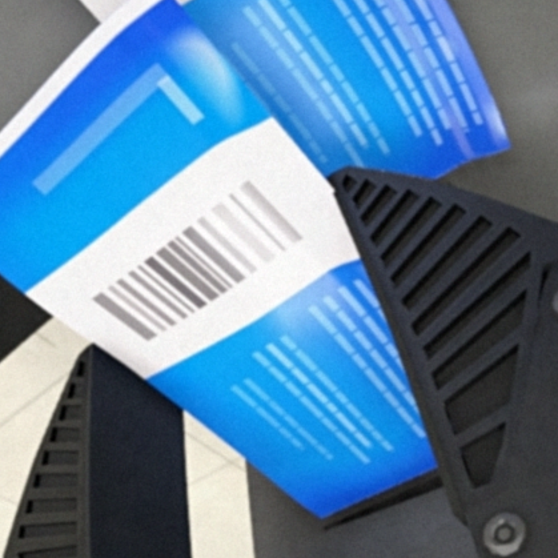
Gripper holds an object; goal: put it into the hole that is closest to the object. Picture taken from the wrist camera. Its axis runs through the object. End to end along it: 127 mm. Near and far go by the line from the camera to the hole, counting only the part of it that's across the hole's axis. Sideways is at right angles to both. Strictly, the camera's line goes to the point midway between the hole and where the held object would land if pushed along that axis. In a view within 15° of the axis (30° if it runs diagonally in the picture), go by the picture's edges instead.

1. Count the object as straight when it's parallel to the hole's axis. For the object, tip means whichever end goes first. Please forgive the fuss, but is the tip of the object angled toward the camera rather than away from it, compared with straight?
Yes

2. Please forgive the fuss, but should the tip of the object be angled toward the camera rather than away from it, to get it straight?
No

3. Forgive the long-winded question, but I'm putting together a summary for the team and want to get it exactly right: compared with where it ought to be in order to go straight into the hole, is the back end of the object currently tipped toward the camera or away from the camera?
Away

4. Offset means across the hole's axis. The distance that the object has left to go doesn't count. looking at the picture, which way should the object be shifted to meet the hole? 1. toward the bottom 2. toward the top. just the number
1
